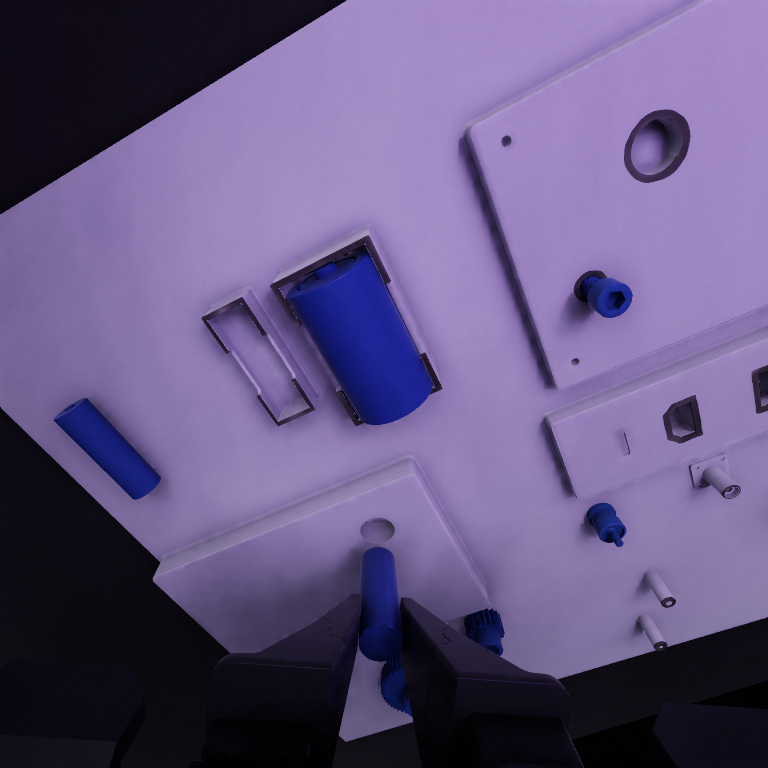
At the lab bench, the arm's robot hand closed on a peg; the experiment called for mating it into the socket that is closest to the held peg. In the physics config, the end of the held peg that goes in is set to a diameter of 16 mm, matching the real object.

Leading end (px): [377, 561]
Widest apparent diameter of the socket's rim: 34 px
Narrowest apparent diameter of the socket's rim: 25 px
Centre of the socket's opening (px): [377, 531]
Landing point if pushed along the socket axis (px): [377, 535]
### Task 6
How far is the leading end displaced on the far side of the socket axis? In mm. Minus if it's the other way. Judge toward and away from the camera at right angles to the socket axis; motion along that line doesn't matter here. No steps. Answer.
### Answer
3
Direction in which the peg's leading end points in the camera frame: [-0.04, -0.21, 0.98]
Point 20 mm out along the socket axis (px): [378, 564]
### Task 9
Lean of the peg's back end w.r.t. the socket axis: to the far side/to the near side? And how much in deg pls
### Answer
Near side, 15 deg
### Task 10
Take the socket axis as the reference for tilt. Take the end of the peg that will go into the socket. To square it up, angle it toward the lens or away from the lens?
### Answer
Toward the lens
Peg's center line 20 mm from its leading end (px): [378, 590]
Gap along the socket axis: 16 mm
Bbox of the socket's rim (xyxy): [360, 518, 394, 543]
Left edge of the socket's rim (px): [360, 531]
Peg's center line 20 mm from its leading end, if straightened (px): [378, 599]
